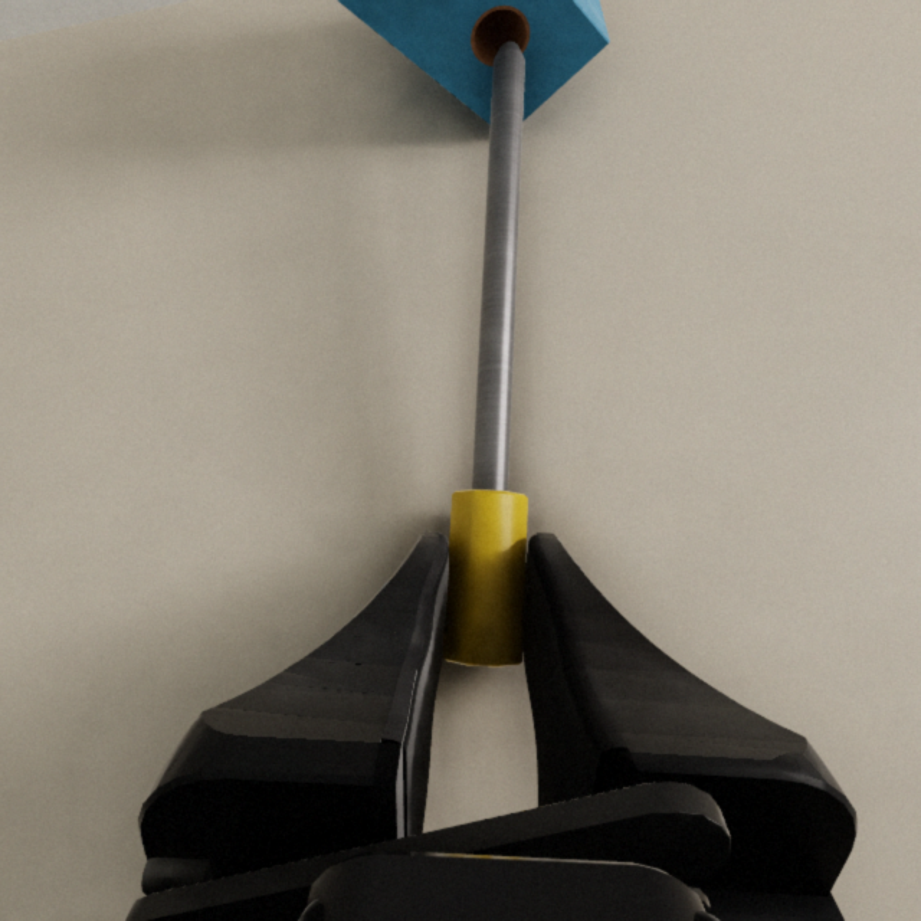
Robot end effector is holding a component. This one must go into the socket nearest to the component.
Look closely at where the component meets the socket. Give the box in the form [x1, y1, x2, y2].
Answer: [380, 0, 580, 200]
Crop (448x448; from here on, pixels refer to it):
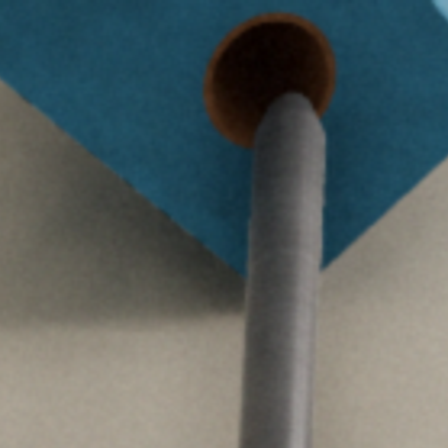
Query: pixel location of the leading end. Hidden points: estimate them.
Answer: [290, 110]
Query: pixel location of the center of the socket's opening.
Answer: [269, 84]
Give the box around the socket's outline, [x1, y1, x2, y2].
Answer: [211, 20, 328, 142]
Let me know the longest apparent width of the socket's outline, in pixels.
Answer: 128 px
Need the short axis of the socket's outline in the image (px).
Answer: 111 px
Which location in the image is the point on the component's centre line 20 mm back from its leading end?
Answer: [283, 264]
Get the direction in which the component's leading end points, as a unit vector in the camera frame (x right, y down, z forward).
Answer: [0.05, -0.98, 0.19]
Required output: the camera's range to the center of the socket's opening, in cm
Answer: 18.2 cm
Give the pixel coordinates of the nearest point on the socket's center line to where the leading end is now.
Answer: [274, 111]
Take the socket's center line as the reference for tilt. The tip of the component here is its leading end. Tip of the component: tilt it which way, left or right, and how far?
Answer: 10° to the left
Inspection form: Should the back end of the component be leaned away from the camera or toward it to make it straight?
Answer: The back end should be leaned 6° toward the camera.
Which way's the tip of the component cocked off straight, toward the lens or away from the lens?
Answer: Toward
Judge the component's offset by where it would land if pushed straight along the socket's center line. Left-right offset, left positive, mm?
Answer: -1.8 mm
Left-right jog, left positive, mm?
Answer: 1.8 mm
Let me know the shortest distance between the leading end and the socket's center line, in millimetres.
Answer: 1.9 mm
